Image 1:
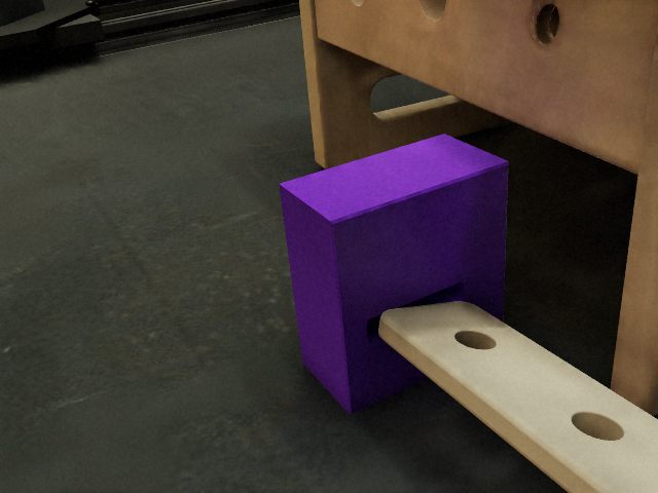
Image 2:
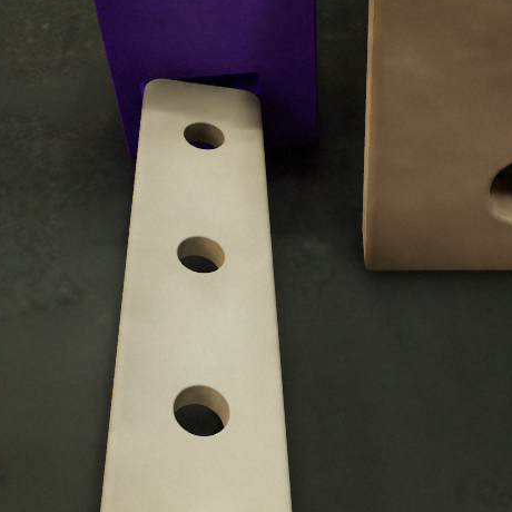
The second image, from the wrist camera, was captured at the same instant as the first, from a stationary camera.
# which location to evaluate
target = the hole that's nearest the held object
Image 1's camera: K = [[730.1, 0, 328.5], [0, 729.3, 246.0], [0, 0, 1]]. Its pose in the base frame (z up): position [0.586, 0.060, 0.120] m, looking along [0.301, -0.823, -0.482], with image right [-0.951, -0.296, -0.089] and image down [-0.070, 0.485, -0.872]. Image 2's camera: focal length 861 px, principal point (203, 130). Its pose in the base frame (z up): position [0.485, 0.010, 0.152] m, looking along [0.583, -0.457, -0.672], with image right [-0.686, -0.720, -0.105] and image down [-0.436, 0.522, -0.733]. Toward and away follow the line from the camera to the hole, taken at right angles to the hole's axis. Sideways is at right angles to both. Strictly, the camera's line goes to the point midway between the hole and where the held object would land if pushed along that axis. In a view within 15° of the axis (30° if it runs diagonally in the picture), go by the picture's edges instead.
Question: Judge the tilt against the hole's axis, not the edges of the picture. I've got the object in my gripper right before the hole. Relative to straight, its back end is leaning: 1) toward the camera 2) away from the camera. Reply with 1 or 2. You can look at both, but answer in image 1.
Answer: 1
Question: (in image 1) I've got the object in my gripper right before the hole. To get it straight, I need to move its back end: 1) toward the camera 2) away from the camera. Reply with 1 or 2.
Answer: 2
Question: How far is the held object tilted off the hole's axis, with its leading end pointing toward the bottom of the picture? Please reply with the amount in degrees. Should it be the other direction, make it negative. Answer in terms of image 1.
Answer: 2
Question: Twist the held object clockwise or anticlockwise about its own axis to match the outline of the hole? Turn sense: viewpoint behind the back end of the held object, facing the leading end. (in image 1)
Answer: Anticlockwise
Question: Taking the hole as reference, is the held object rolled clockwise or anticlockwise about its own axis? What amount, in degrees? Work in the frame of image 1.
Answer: Clockwise, 15 degrees
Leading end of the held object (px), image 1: (419, 314)
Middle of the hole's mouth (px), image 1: (417, 312)
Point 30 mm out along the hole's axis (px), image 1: (492, 370)
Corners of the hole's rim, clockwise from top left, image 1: (366, 320), (464, 280), (464, 304), (368, 344)
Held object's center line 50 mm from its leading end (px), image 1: (559, 414)
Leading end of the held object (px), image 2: (200, 91)
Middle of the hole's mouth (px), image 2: (200, 88)
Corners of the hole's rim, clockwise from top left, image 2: (139, 82), (259, 71), (261, 94), (143, 104)
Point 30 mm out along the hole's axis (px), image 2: (200, 170)
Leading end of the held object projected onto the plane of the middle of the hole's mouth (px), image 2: (200, 89)
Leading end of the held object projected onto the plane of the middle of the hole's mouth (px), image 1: (417, 312)
